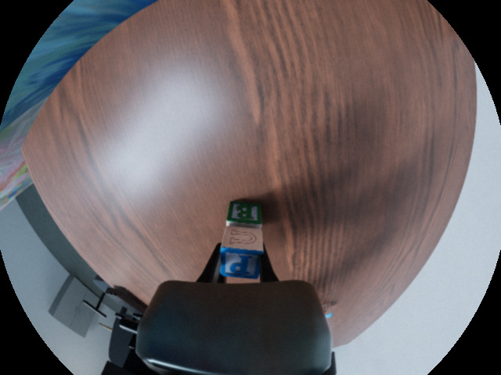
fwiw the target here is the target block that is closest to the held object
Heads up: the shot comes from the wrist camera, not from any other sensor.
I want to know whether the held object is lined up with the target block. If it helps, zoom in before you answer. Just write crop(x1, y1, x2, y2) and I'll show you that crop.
crop(200, 190, 300, 290)
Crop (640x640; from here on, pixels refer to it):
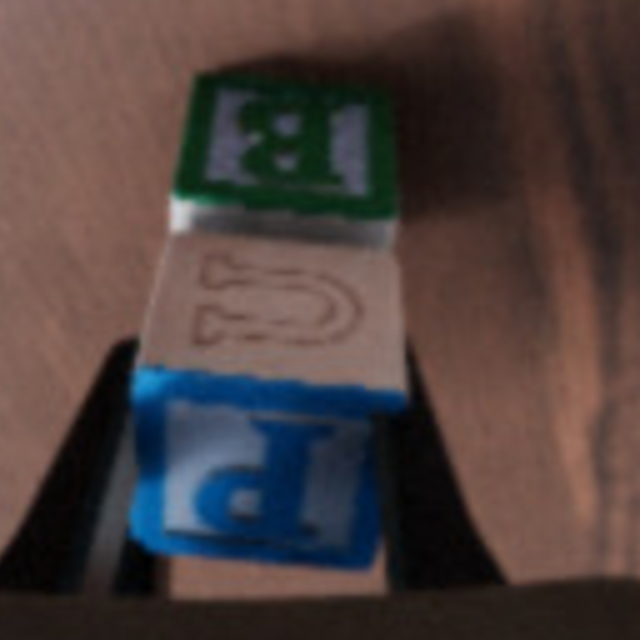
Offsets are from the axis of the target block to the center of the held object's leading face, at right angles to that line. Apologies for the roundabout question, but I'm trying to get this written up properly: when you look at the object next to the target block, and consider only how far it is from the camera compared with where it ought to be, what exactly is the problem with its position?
It's too far from the camera
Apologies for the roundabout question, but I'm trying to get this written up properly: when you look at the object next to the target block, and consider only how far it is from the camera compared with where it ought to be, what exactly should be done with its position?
Move it closer to the camera
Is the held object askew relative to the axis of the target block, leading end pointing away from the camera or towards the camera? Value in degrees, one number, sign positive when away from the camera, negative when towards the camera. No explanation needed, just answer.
10.3
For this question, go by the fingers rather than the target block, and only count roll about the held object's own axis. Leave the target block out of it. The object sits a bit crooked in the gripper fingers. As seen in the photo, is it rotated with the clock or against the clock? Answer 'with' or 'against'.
with
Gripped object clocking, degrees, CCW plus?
-10.7°
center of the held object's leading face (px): (273, 329)
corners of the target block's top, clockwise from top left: (170, 194), (399, 216), (368, 368), (166, 349)
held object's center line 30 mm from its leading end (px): (261, 479)
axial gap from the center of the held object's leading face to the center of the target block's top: 0.5 cm
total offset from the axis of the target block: 0.3 cm
